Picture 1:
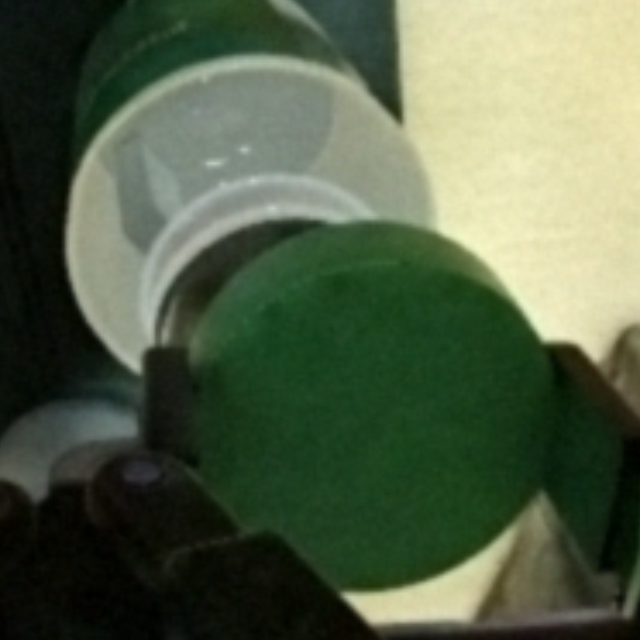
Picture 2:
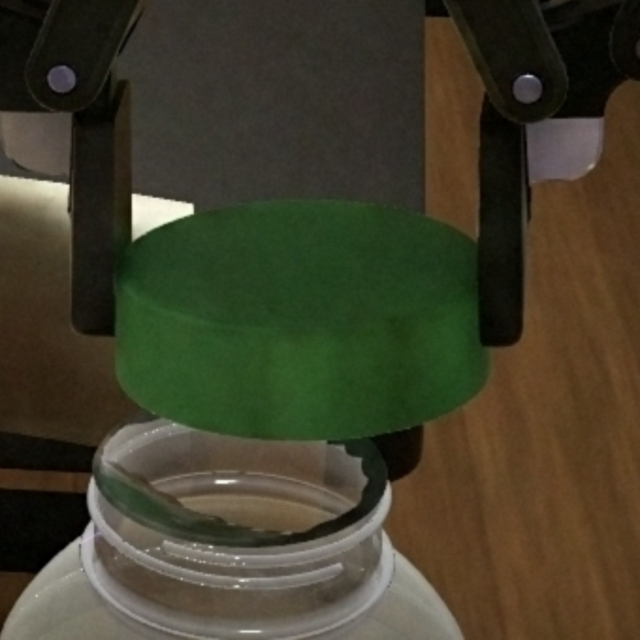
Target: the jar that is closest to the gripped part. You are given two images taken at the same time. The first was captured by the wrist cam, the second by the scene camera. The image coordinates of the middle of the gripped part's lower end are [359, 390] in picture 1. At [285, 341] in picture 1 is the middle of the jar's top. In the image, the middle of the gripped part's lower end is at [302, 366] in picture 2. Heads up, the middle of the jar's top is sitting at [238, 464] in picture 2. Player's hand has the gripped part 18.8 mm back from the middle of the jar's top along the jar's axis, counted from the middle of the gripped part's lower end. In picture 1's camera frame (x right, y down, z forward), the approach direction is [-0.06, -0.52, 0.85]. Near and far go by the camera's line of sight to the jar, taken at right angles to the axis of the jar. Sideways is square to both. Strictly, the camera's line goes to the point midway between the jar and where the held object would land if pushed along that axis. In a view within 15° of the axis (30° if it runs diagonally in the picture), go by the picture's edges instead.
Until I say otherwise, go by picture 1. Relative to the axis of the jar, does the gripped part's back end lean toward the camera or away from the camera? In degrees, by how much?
toward, 7 deg

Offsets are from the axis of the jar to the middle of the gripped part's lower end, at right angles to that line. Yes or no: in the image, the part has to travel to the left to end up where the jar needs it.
Yes

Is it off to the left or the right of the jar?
right
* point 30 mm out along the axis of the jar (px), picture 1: [315, 437]
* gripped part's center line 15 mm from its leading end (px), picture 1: [375, 434]
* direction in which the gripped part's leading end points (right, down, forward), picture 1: [0.00, -0.42, 0.91]
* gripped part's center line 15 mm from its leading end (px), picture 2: [301, 279]
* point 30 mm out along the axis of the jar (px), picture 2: [244, 303]
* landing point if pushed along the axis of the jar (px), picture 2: [298, 466]
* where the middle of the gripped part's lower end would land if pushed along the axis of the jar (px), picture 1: [337, 334]

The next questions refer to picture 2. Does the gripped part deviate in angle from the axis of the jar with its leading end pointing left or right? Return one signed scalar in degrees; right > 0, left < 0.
3

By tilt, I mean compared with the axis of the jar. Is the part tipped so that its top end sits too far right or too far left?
left
